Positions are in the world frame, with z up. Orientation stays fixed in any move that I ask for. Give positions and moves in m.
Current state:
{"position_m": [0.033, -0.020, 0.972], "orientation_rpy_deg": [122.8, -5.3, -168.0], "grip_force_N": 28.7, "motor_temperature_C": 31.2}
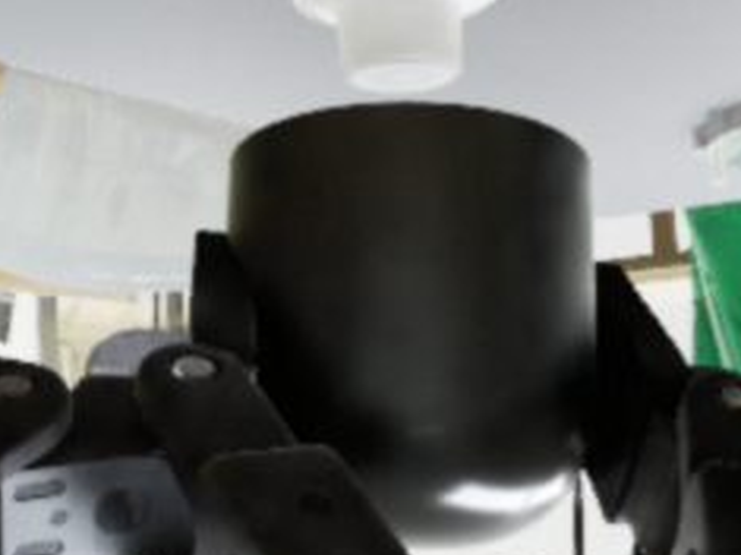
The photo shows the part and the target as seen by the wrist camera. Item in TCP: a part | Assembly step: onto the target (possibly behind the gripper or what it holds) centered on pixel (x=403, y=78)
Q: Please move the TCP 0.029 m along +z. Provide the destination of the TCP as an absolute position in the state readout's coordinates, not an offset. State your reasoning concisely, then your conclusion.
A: Now at [0.033, -0.020, 0.972]
Move by [0.000, 0.000, 0.029]
x: 0.033 + 0.000 = 0.033
y: -0.020 + 0.000 = -0.020
z: 0.972 + 0.029 = 1.001
Final answer: [0.033, -0.020, 1.001]
